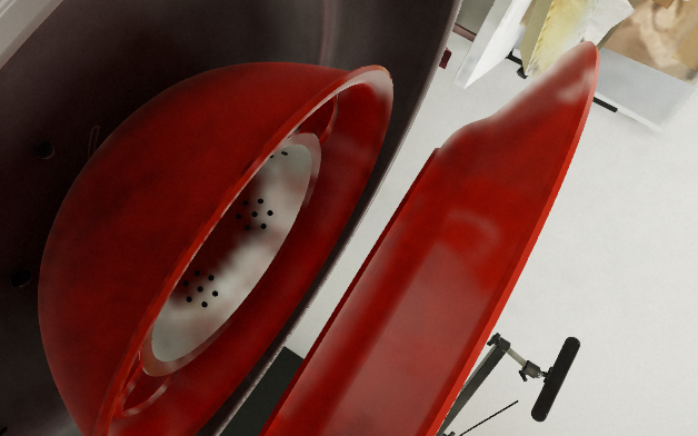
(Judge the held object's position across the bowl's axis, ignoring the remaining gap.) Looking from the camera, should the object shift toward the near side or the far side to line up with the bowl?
Near side
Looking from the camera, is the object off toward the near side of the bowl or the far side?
Far side
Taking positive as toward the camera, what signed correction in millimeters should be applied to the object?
+29.1 mm
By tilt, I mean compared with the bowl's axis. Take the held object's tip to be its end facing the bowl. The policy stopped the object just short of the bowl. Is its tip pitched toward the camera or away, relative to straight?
Its tip is pitched toward the camera.
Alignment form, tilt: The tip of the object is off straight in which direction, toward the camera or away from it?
The tip is off straight by 4° toward the camera.
